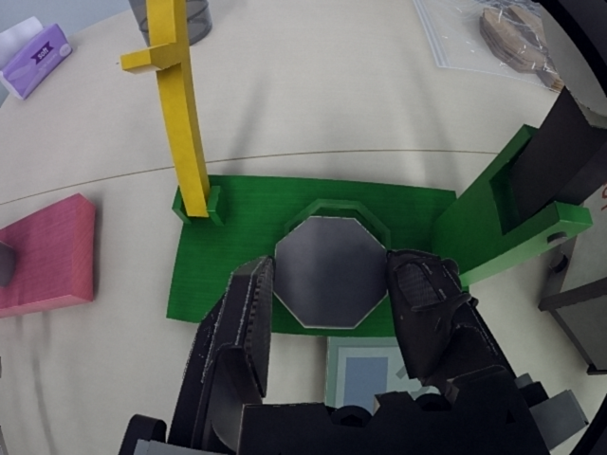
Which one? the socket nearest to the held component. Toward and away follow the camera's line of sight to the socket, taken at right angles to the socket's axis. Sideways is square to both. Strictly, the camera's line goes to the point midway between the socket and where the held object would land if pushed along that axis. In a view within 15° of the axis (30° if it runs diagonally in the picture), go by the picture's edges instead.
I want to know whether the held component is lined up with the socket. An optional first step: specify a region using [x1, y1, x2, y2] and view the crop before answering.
[160, 145, 470, 455]
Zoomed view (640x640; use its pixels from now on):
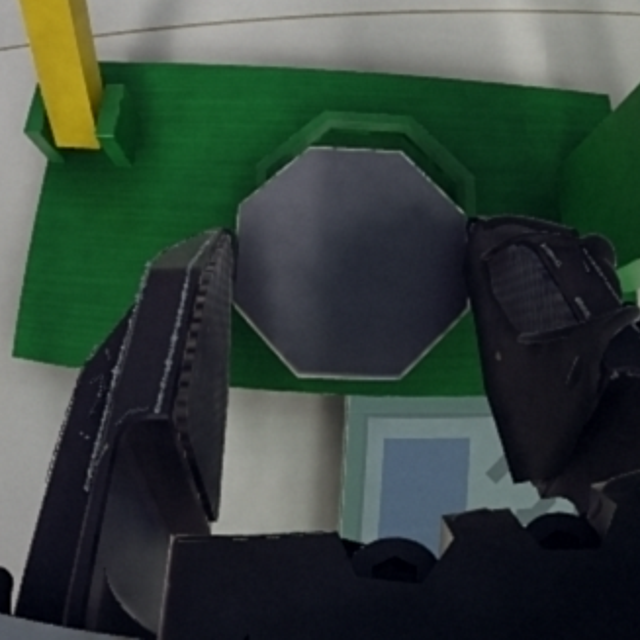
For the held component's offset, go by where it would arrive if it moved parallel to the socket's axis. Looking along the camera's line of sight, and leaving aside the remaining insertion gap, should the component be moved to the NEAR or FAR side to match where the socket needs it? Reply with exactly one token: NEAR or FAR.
FAR
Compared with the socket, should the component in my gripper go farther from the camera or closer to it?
It should go farther from the camera.
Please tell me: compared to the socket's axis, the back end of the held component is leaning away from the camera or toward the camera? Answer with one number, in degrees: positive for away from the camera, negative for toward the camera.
0
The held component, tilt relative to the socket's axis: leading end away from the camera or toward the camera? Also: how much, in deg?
0°
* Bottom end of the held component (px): [348, 270]
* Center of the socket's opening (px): [366, 214]
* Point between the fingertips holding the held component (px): [350, 233]
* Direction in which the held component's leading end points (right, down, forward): [0.00, 0.38, 0.93]
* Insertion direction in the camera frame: [0.00, 0.38, 0.92]
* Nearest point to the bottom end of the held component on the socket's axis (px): [373, 194]
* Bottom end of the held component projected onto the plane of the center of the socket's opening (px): [342, 283]
